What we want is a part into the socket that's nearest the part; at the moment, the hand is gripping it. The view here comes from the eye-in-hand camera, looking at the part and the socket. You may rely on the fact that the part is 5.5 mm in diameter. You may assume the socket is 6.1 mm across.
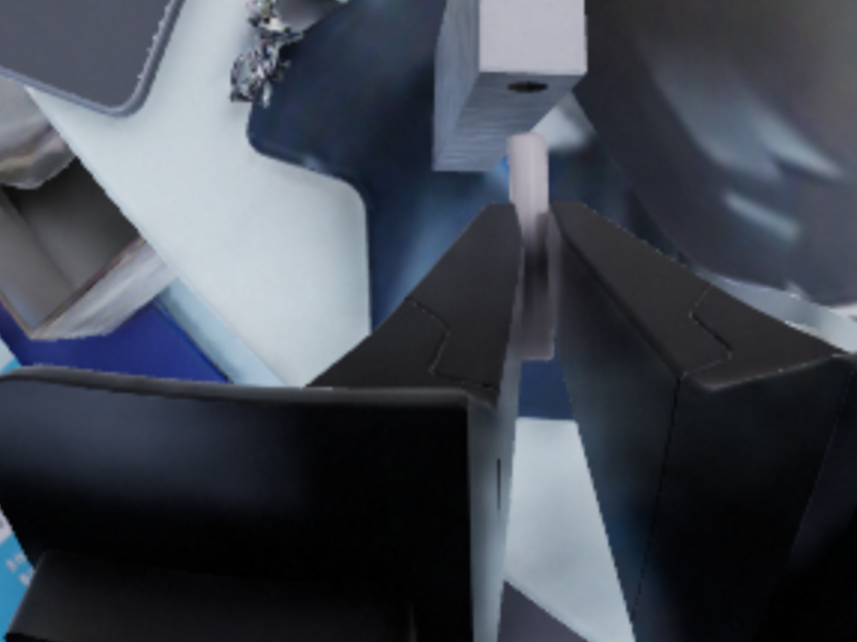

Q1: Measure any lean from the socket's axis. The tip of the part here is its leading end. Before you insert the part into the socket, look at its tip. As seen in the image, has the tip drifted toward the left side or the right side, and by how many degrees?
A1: The left side, 2 degrees
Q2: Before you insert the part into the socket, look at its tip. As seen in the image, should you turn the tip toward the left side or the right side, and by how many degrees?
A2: The right side, 2 degrees
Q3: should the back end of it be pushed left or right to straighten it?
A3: left
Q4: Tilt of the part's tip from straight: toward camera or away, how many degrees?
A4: Away, 5°
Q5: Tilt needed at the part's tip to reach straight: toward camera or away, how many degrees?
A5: Toward, 5°
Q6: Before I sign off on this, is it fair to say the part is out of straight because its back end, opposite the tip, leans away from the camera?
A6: No
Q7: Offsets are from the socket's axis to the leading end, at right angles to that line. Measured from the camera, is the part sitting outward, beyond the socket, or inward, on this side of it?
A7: Outward
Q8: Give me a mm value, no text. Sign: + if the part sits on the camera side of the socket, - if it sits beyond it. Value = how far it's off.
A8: -5.1
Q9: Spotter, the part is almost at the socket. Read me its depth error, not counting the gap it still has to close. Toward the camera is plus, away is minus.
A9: -5.1 mm
